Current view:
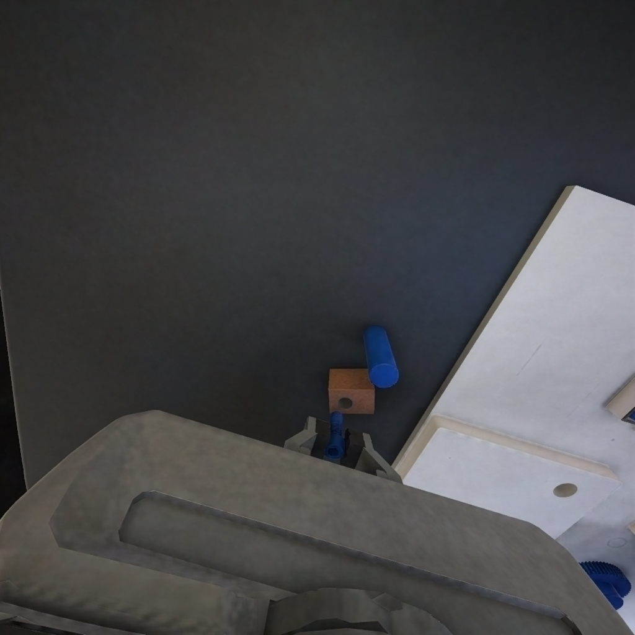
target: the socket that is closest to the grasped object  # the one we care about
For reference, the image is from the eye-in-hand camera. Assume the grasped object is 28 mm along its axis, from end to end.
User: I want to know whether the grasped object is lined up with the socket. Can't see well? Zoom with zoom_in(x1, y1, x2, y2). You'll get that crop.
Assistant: zoom_in(270, 370, 370, 470)
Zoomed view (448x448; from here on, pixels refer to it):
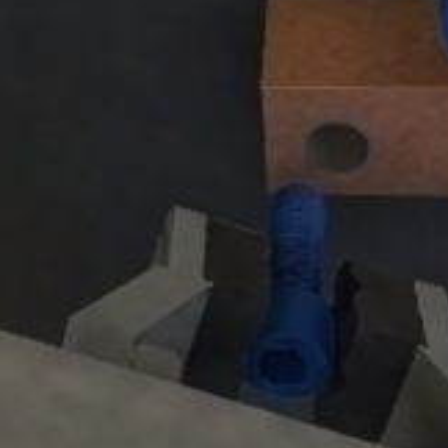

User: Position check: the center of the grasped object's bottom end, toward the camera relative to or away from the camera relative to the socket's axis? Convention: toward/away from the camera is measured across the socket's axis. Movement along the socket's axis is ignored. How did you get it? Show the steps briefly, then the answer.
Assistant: Leading end at [299, 202], socket at [336, 148]
Gap along the axis ≈ 6.8 mm
Pushed straight in, it lands at [300, 171]
Its miss has a component of 24.8 px away from the camera
Scale that way ≈ 4.97 px/mm
Offset = 24.8 / 4.97 = 5.0 mm
So: away

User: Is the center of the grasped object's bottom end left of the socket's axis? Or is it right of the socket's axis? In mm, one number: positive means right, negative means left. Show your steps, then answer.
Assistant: Leading end at [299, 202], socket at [336, 148]
Gap along the axis ≈ 6.8 mm
Pushed straight in, it lands at [300, 171]
Its miss has a component of 36.4 px left
Scale that way ≈ 6.32 px/mm
Offset = 36.4 / 6.32 = 5.8 mm
So: -5.8

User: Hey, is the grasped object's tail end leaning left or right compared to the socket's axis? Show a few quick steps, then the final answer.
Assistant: Leading end at [299, 202]
20 mm back along its center line: [292, 315]
If it were straight, that would be at [296, 308]
The difference has a component of 4.2 px left
At about 7.17 px/mm, that's 4.2 / 7.17 = 0.6 mm
Its tail end leans asin(0.6 / 20) = 2° that way, so its leading end points right
So: left

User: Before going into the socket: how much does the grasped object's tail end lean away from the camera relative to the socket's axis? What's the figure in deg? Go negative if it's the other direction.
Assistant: 4

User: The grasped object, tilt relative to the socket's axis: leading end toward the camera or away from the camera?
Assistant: toward
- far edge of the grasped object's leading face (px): [299, 222]
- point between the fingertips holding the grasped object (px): [289, 281]
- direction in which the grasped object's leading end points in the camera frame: [0.11, -0.46, 0.88]
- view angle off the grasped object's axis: 48°
